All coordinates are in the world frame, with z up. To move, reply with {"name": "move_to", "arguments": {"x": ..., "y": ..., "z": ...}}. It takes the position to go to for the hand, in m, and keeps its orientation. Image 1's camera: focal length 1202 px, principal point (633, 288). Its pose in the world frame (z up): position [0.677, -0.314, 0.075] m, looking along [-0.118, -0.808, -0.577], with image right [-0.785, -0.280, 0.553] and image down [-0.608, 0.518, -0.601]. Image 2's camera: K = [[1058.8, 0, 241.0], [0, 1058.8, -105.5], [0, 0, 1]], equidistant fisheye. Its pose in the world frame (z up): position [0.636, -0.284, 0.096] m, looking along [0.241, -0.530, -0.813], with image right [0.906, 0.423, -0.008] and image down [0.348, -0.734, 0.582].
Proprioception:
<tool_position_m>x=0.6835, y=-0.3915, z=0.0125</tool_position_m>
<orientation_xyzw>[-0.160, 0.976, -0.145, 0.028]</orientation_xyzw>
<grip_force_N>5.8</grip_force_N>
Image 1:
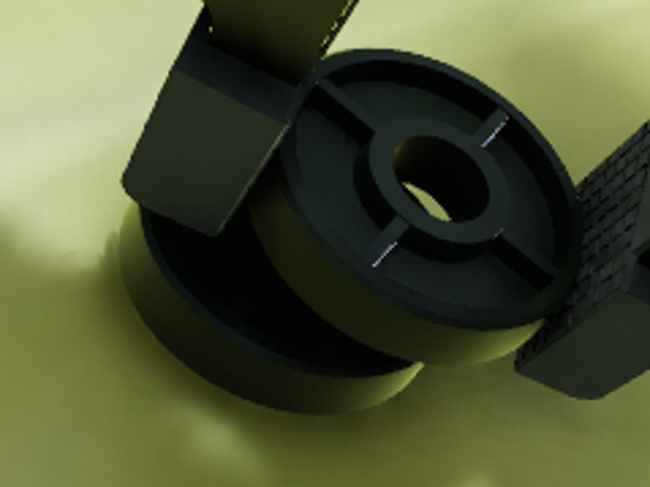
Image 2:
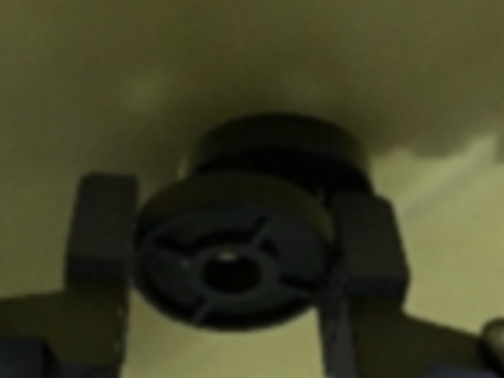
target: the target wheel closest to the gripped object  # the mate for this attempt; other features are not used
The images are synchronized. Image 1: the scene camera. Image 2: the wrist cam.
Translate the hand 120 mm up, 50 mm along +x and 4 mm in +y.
{"name": "move_to", "arguments": {"x": 0.7335, "y": -0.3875, "z": 0.1325}}
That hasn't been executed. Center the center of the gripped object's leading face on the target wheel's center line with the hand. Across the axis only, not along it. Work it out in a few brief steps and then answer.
Now at x=0.6835, y=-0.3915, z=0.0125
Move by x=0.0055, y=0.0023, z=0.0000
x: 0.6835 + 0.0055 = 0.6890
y: -0.3915 + 0.0023 = -0.3892
z: 0.0125 + 0.0000 = 0.0125
Answer: {"name": "move_to", "arguments": {"x": 0.6890, "y": -0.3892, "z": 0.0125}}
